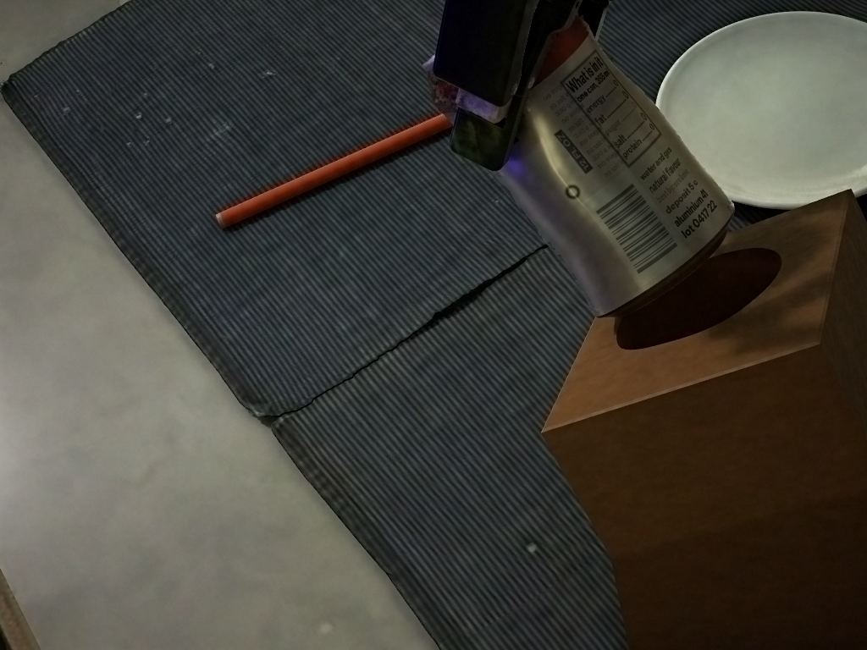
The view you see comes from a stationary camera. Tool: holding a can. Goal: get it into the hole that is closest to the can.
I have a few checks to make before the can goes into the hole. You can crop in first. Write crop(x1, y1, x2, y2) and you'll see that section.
crop(360, 0, 780, 420)
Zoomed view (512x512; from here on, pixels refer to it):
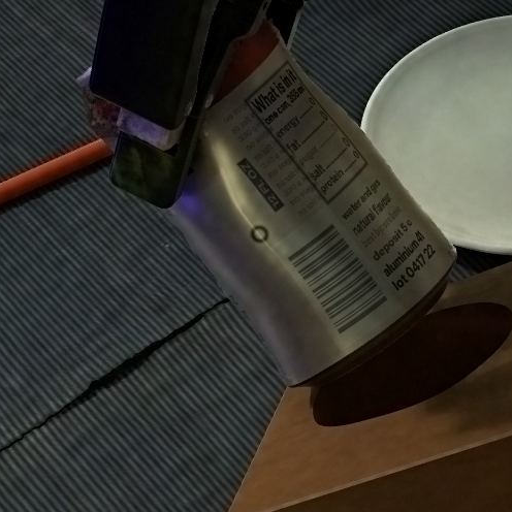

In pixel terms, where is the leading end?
[379, 333]

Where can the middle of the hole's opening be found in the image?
[409, 363]

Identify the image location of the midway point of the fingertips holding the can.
[188, 154]

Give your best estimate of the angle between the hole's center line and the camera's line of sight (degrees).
69.4

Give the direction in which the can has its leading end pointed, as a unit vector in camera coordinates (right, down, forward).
[0.63, 0.76, 0.15]

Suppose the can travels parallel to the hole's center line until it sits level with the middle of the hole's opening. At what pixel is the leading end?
[392, 358]

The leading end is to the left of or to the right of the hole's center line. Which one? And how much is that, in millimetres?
3.9 mm left

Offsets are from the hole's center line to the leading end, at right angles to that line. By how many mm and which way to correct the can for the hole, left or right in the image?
3.9 mm right

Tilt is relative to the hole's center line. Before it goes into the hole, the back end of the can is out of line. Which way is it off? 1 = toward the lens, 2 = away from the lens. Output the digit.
2

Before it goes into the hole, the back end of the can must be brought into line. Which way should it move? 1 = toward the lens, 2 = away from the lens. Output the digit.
1

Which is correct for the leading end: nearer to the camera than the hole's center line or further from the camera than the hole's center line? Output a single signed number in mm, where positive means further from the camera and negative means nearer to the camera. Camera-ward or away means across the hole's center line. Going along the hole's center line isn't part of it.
10.3

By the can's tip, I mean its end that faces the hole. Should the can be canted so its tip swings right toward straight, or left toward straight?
Left
